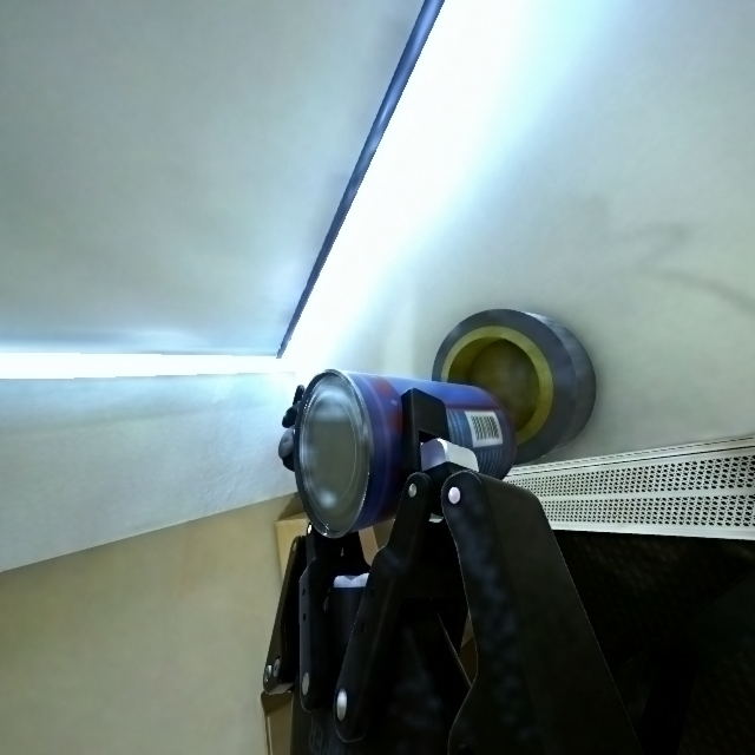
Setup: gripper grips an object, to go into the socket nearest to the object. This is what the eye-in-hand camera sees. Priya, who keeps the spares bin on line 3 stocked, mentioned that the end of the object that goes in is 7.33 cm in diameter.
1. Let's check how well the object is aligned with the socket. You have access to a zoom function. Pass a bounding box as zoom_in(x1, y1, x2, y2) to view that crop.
zoom_in(240, 260, 580, 600)
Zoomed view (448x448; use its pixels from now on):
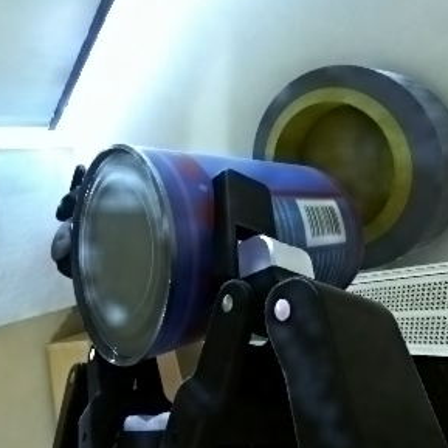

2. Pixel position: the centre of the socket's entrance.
(324, 167)

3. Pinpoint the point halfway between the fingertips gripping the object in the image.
(182, 207)

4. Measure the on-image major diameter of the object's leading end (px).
139 px

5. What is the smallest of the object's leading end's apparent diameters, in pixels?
115 px

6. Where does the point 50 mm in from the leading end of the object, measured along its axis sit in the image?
(234, 236)

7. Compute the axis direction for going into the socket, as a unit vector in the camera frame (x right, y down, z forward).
[0.83, -0.03, 0.56]

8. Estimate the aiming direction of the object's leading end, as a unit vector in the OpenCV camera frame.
[0.79, 0.09, 0.61]

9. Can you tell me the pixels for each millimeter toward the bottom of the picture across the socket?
1.7

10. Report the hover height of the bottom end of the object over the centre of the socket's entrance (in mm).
28.3 mm

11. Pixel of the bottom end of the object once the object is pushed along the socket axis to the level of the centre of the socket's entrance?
(327, 224)

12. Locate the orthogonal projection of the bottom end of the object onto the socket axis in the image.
(293, 170)

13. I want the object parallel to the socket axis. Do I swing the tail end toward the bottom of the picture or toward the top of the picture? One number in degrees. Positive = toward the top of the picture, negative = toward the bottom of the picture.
-6

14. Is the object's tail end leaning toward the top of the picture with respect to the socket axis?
yes

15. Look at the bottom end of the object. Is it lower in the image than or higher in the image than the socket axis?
lower

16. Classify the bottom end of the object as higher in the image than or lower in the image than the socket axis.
lower

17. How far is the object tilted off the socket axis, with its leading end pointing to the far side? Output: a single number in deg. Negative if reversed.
5
